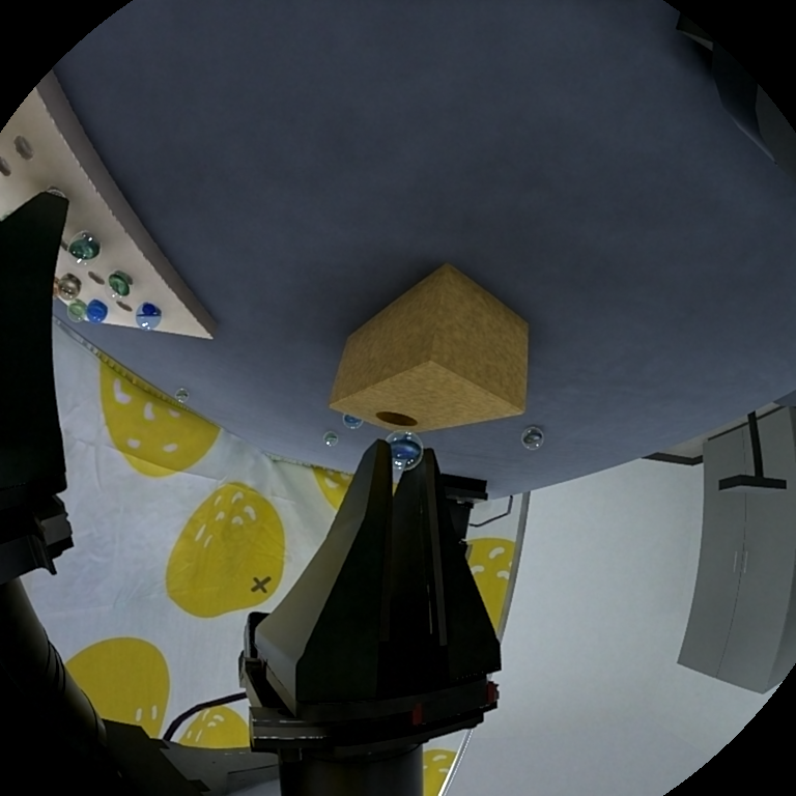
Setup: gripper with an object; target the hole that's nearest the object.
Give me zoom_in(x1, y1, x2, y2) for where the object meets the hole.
zoom_in(340, 380, 450, 490)
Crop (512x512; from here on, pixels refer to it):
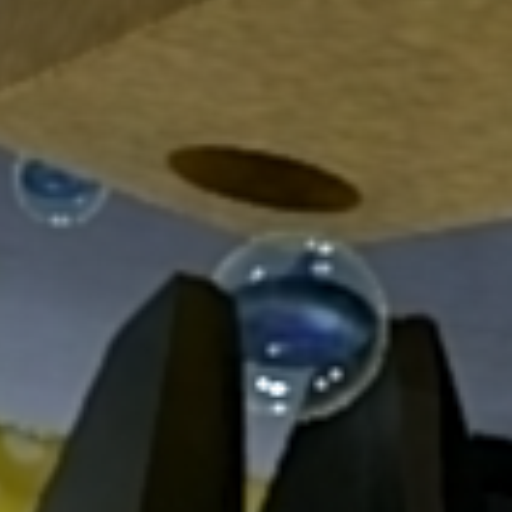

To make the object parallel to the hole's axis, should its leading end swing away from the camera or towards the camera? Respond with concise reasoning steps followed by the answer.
If it were straight, the object would be seen about 76° from end-on
It's seen about 53° from end-on
Its tail end leans 76 - 53 = 23° towards the camera, so its leading end points away from the camera
Final answer: Towards

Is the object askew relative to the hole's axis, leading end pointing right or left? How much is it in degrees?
9 degrees left
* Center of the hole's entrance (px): (264,181)
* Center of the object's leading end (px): (292,249)
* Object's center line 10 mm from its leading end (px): (293,358)
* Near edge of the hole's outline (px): (268,152)
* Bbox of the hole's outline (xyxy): [165, 145, 363, 213]
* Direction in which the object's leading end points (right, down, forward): [0.00, -0.73, 0.68]
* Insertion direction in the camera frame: [0.20, -0.92, 0.34]
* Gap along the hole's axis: 4.3 mm
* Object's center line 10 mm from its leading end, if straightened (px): (267,374)
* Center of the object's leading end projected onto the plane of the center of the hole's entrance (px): (303,198)
